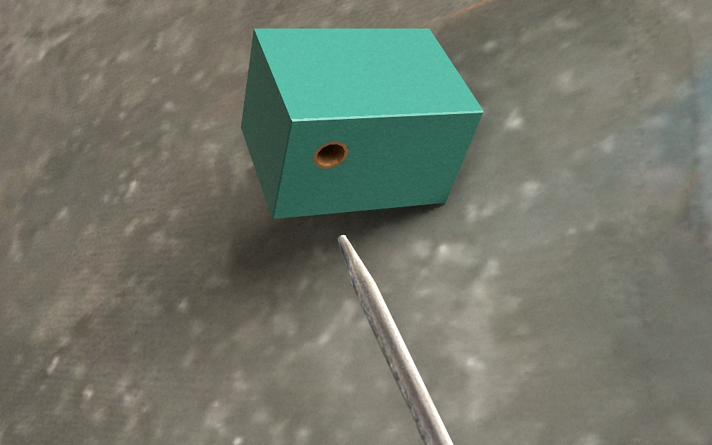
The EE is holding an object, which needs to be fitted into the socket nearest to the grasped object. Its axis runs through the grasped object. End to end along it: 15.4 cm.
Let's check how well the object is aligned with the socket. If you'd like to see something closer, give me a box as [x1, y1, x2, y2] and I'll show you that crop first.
[130, 100, 410, 380]
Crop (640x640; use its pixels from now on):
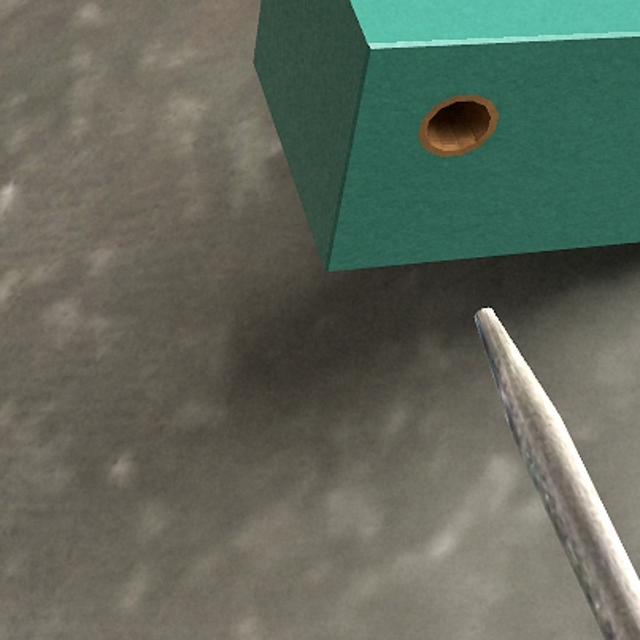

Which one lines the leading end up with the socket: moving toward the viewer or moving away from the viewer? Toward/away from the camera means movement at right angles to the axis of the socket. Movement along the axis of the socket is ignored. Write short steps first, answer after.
Leading end at [483, 313], socket at [458, 126]
Gap along the axis ≈ 27.0 mm
Pushed straight in, it lands at [408, 132]
Its miss has a component of 13.0 px toward the viewer
Scale that way ≈ 6.24 px/mm
Offset = 13.0 / 6.24 = 2.1 mm
So: Away

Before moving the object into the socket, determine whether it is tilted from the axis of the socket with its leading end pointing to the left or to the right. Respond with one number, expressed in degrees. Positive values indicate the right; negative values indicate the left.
-2

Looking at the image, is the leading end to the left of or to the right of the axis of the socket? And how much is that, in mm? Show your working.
Leading end at [483, 313], socket at [458, 126]
Gap along the axis ≈ 27.0 mm
Pushed straight in, it lands at [408, 132]
Its miss has a component of 48.3 px to the left
Scale that way ≈ 9.04 px/mm
Offset = 48.3 / 9.04 = 5.3 mm
So: Left, 5.3 mm

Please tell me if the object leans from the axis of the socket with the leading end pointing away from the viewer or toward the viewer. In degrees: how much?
Toward, 8 deg
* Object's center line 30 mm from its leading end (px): [605, 571]
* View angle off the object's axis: 61 deg
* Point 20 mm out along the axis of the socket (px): [515, 255]
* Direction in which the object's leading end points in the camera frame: [-0.38, -0.78, 0.50]
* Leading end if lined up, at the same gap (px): [536, 304]
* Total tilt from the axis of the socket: 8 deg
